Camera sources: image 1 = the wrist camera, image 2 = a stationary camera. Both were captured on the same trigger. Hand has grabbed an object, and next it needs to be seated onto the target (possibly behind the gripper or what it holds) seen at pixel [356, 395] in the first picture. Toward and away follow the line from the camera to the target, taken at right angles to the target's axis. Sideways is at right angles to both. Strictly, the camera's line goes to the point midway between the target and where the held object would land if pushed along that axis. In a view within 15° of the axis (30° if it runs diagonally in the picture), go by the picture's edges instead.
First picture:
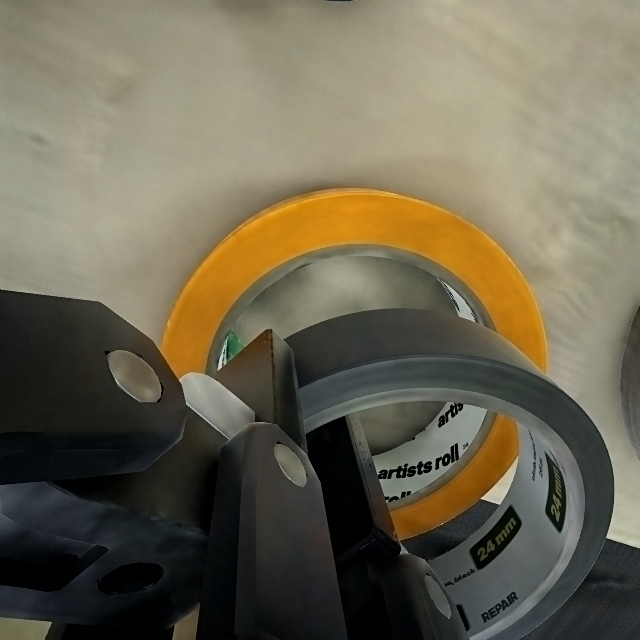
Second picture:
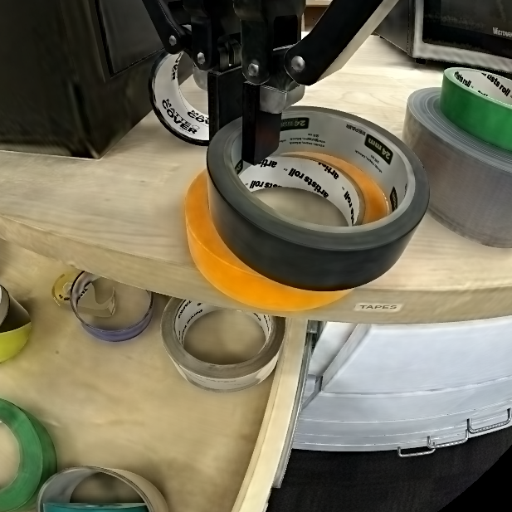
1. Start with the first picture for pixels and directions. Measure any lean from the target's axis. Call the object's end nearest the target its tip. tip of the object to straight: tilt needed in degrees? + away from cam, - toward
+5°
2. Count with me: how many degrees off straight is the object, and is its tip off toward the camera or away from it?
5 degrees, toward the camera.
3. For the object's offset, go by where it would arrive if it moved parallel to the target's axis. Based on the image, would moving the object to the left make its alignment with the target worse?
No
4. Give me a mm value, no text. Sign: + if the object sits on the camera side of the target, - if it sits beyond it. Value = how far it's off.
-18.9
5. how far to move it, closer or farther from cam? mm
closer, 18.9 mm
